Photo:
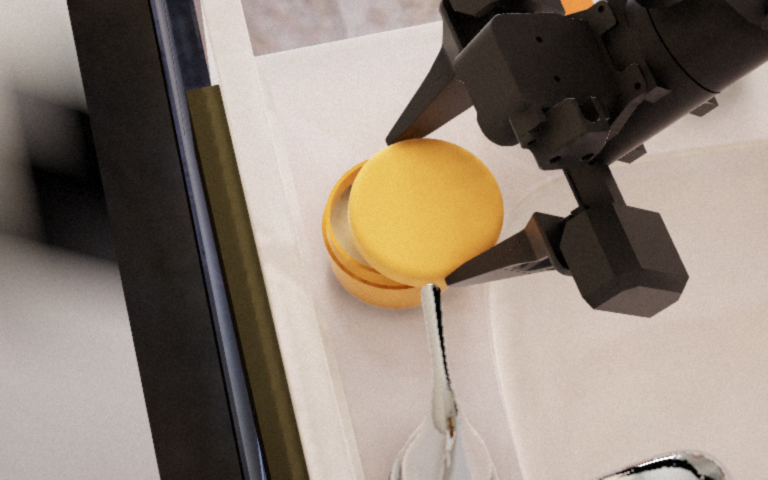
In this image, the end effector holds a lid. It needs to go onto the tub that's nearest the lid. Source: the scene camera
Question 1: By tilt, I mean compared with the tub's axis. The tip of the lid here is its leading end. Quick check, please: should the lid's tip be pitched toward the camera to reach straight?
Yes
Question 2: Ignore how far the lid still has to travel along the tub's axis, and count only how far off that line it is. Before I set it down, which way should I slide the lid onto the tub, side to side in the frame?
Left
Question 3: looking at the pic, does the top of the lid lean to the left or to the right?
right
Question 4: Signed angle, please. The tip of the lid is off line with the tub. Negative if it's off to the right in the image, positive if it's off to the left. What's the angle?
4.6°
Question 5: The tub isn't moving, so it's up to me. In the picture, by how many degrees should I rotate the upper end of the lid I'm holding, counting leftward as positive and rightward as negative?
4.6°
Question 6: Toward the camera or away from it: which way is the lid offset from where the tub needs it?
Toward
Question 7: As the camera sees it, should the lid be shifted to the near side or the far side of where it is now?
the far side
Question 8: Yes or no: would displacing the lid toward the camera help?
No
